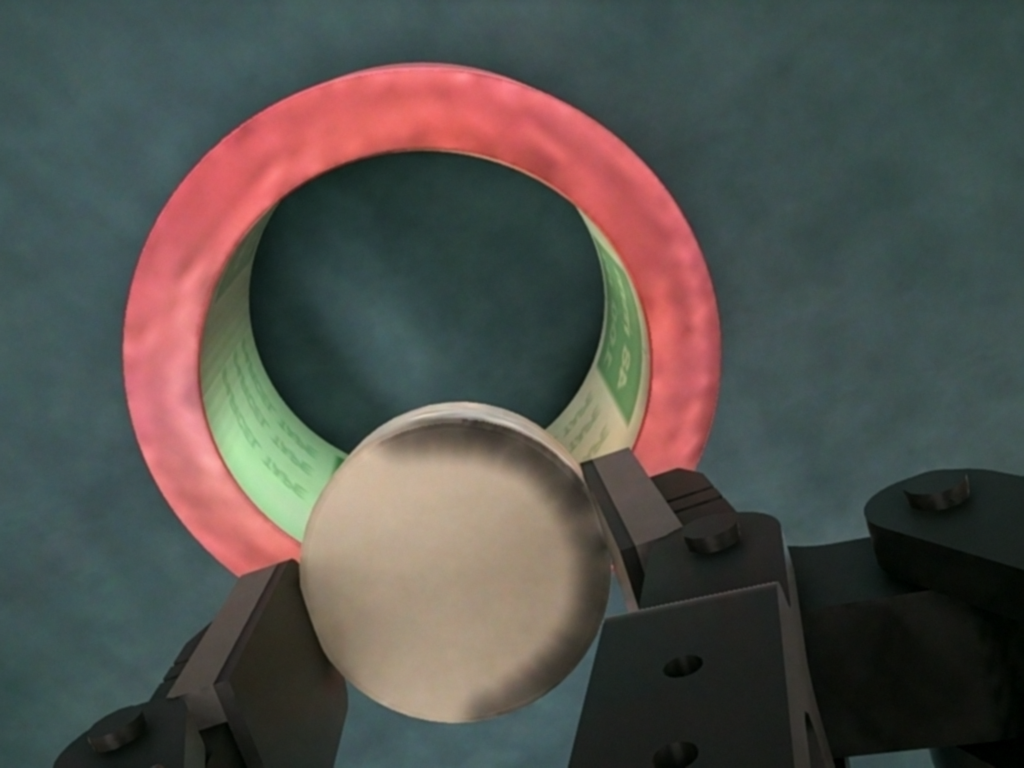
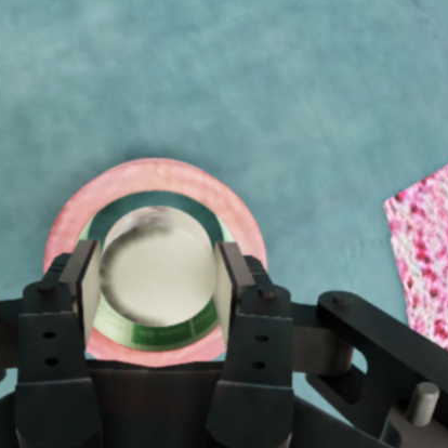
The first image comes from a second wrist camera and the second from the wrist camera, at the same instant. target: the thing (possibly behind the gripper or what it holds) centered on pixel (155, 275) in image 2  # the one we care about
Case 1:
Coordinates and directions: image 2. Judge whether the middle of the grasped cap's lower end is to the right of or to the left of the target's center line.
Right

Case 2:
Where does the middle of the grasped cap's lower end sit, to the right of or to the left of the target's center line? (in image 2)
Right

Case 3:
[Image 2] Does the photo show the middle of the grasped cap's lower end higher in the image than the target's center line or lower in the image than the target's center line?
Higher

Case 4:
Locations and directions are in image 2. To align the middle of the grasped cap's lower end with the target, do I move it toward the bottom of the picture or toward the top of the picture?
Down

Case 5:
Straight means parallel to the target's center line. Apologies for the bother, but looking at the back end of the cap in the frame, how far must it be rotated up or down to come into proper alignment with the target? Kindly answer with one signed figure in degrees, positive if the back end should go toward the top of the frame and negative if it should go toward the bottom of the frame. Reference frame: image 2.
+13°

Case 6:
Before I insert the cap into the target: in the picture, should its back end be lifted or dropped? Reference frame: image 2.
Lifted

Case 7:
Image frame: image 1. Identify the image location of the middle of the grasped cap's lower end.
(460, 538)

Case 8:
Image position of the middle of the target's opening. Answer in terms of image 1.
(428, 379)

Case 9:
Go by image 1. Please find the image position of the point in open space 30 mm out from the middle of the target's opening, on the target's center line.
(428, 446)

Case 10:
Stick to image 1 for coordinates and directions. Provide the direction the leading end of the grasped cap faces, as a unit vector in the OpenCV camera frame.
[-0.01, -0.10, 0.99]

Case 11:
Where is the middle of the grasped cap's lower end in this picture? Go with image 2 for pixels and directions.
(157, 255)

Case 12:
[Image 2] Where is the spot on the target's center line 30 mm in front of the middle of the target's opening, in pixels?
(155, 297)

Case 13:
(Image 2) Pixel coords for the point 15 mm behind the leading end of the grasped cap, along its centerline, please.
(157, 275)

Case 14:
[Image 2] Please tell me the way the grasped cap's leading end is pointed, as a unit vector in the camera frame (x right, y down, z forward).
[-0.01, -0.25, 0.97]

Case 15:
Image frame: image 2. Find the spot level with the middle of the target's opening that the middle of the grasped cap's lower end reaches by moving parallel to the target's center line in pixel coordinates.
(157, 239)

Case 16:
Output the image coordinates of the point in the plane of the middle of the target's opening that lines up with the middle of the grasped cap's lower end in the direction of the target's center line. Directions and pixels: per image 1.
(456, 464)

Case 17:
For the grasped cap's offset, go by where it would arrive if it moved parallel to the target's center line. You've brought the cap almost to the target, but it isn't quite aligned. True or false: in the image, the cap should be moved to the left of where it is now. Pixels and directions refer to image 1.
True
